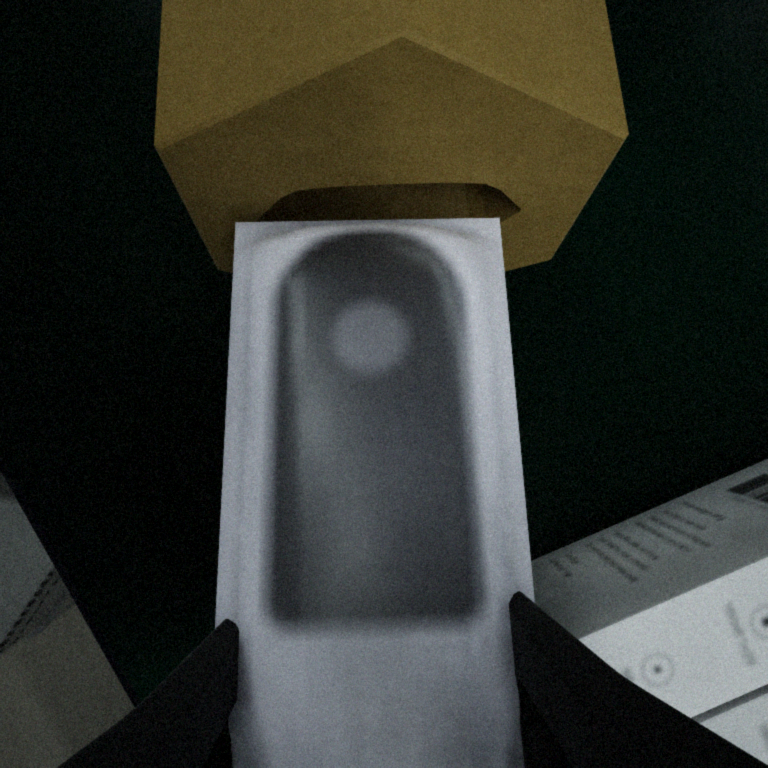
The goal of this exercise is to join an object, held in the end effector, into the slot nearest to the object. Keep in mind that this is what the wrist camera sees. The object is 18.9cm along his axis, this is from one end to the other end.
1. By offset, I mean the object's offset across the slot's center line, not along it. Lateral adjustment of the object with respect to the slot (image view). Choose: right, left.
Right

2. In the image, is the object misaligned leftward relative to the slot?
Yes

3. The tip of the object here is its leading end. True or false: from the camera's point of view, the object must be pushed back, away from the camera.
True

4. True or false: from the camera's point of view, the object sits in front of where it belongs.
True

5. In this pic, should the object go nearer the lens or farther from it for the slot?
Farther

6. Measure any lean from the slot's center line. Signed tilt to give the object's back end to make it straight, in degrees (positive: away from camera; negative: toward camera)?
+2°
